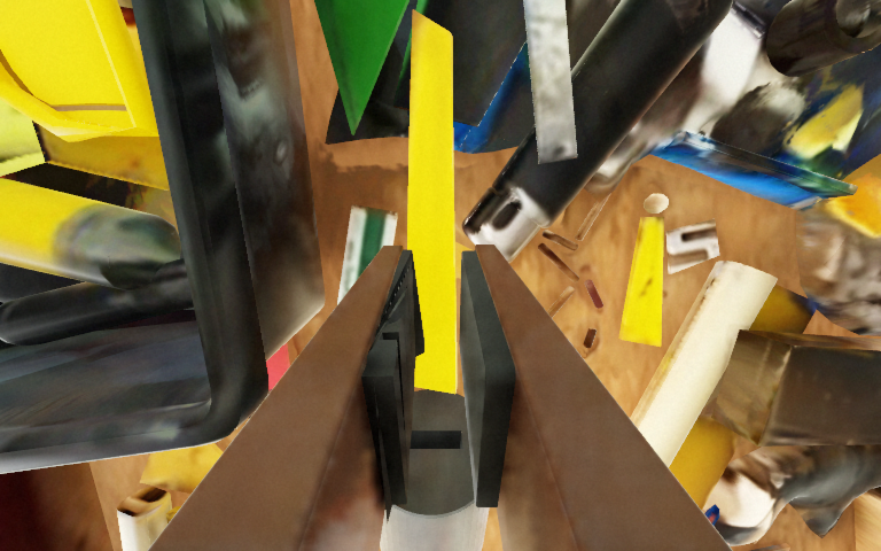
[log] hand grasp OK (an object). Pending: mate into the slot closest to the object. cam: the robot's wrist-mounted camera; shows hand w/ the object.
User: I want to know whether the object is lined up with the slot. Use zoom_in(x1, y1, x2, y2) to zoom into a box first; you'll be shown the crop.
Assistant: zoom_in(300, 200, 610, 510)
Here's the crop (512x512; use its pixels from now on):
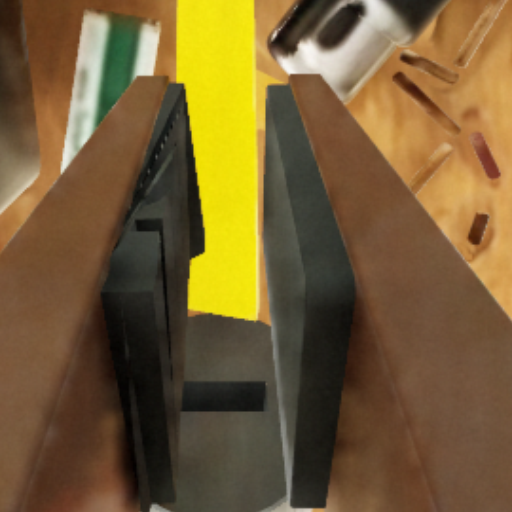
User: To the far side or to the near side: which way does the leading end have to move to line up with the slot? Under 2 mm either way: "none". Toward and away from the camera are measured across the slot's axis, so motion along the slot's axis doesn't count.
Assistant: Near side
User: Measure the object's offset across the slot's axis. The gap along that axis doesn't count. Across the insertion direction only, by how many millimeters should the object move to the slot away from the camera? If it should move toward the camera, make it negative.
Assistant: -4 mm
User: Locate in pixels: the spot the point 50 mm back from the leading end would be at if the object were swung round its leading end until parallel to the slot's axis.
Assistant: x=215, y=30
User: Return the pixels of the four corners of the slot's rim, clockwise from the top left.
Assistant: x=169, y=381, x=265, y=381, x=268, y=411, x=166, y=411
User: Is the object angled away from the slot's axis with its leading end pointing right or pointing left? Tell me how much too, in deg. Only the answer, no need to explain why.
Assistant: 0 degrees
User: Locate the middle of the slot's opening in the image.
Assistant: x=217, y=395
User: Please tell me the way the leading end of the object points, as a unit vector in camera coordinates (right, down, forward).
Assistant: [-0.02, 0.90, 0.43]
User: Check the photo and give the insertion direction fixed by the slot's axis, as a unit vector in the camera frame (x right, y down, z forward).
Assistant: [-0.02, 0.90, 0.44]
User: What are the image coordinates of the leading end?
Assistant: x=215, y=308
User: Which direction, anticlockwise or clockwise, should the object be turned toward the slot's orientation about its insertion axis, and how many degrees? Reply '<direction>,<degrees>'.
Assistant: anticlockwise,12
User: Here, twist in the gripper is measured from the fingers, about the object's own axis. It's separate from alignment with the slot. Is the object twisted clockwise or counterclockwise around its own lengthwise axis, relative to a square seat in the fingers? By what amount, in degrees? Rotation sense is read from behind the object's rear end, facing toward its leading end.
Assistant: Clockwise, 11 degrees
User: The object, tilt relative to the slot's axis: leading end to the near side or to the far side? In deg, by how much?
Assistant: Near side, 1 degree
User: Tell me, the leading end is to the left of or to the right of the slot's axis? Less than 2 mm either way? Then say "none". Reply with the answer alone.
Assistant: none
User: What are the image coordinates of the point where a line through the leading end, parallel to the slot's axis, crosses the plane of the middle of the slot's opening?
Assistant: x=215, y=374
